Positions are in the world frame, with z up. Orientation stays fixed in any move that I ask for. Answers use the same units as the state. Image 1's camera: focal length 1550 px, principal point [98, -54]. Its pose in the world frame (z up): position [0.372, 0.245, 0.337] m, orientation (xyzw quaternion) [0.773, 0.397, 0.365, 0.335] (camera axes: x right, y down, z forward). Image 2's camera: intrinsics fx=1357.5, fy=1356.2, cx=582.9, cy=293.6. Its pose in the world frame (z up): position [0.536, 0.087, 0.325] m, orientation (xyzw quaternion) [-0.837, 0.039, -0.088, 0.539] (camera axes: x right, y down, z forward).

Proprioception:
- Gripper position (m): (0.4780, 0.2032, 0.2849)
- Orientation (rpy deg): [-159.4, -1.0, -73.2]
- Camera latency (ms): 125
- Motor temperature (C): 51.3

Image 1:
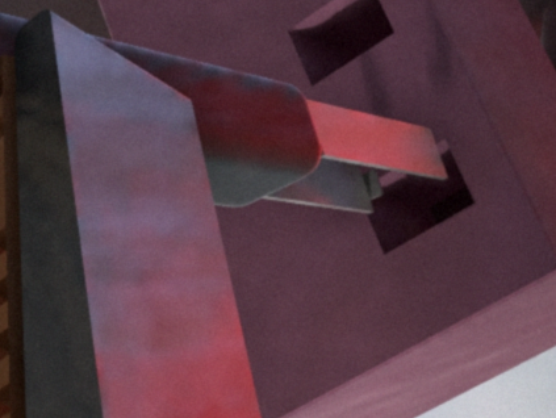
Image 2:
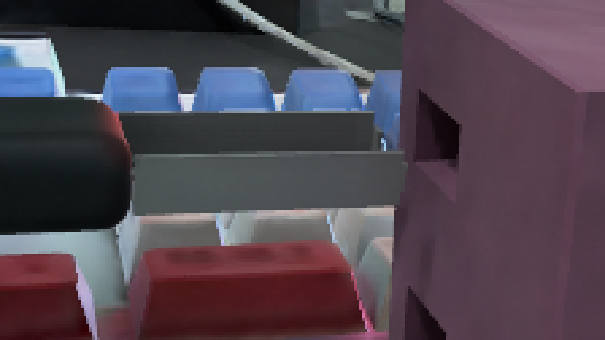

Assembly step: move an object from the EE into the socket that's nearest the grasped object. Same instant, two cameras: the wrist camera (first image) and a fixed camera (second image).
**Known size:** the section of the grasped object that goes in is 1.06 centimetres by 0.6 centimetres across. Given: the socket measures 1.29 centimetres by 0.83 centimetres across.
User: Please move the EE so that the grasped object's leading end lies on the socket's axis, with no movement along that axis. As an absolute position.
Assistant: (0.4785, 0.2015, 0.2867)
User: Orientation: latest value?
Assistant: [-159.4, -1.0, -73.2]
